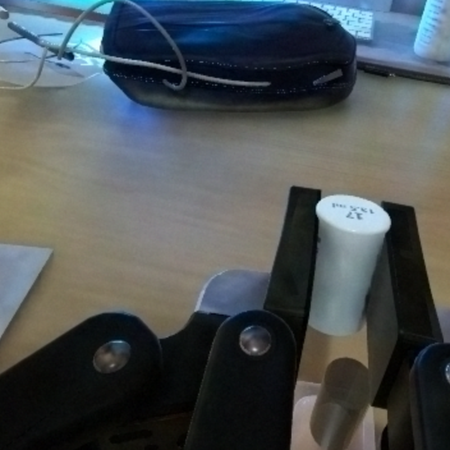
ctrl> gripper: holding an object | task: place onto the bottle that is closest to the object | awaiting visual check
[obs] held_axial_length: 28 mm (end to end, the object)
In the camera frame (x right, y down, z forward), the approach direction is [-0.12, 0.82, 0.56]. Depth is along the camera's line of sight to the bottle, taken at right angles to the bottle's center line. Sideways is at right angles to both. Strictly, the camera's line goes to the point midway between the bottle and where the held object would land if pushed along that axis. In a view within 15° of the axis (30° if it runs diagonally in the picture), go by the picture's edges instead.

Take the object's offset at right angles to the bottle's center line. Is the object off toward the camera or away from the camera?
away from the camera
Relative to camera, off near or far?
Far
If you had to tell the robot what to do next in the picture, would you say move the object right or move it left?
I'd say move it right.
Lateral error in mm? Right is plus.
-9.6 mm
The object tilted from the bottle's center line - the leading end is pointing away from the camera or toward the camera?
toward
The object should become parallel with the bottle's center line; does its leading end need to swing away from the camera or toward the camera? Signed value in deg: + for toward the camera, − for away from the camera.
-12
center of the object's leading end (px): x=331, y=309
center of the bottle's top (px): x=349, y=382
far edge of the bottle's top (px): x=356, y=359
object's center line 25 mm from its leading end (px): x=351, y=220
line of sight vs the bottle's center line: 31 degrees
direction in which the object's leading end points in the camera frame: [-0.14, 0.92, 0.36]
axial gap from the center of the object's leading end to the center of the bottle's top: 18.0 mm
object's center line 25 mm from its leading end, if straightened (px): x=352, y=236
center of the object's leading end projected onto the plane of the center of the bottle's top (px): x=320, y=350
